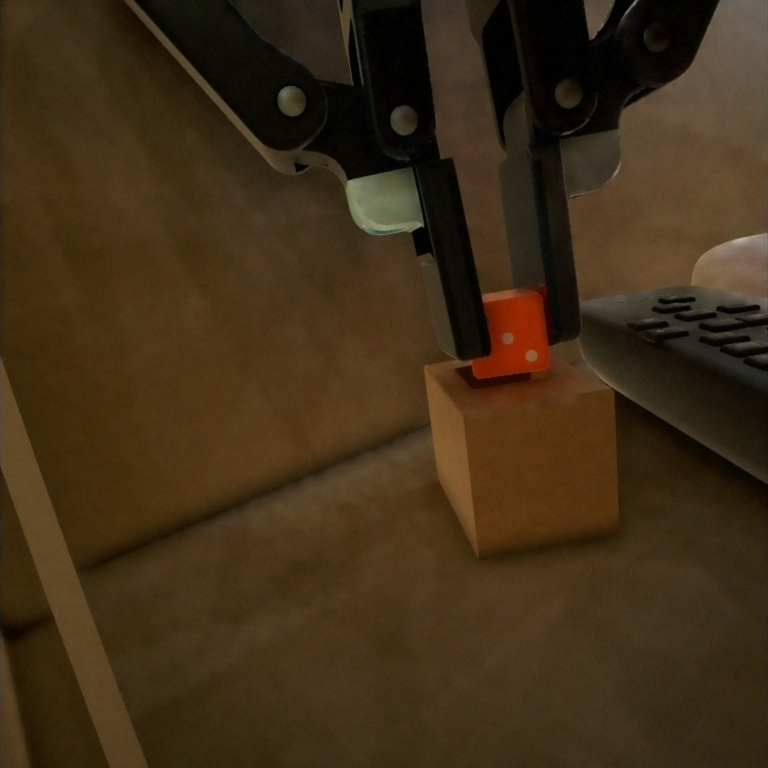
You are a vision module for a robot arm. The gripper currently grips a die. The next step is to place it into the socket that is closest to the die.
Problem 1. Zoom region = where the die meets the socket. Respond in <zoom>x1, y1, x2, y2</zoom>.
<zoom>380, 230, 590, 440</zoom>
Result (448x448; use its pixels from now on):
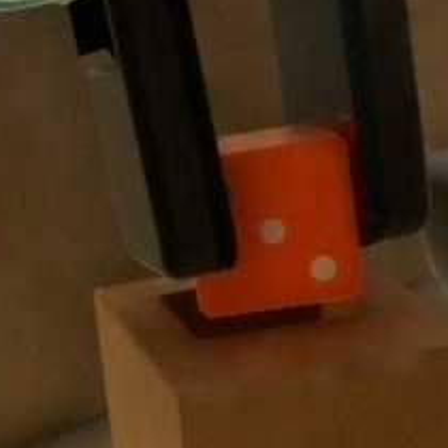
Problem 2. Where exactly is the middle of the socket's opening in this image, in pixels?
[260, 302]
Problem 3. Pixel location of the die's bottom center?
[277, 292]
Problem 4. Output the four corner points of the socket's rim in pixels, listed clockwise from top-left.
[154, 295], [314, 268], [380, 309], [198, 341]
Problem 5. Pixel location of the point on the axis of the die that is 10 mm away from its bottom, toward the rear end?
[263, 193]
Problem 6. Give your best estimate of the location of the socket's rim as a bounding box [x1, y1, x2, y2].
[154, 268, 380, 341]
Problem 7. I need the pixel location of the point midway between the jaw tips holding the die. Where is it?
[268, 245]
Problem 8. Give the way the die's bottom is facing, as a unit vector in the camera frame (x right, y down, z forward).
[0.18, 0.96, 0.23]
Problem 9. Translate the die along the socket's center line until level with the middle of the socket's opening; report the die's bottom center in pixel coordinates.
[278, 303]
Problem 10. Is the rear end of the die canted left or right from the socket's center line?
Left
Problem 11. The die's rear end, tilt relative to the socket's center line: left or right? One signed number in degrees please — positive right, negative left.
-3
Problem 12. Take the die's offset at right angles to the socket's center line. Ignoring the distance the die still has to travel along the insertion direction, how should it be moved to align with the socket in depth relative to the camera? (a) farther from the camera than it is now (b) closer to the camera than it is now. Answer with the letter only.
a
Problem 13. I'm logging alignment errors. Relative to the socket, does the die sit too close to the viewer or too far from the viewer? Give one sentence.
It sits too close to the viewer.
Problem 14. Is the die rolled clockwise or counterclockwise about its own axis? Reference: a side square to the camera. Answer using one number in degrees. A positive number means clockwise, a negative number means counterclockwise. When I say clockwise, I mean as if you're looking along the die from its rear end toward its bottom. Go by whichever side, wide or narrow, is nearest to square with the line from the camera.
-2
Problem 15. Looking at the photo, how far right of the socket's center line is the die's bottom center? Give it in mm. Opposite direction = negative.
1.7
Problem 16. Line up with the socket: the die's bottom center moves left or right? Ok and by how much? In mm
1.7 mm left
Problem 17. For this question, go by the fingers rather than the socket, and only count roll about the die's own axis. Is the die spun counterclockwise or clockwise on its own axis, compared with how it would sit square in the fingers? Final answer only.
Clockwise
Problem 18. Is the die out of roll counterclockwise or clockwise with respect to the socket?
Clockwise
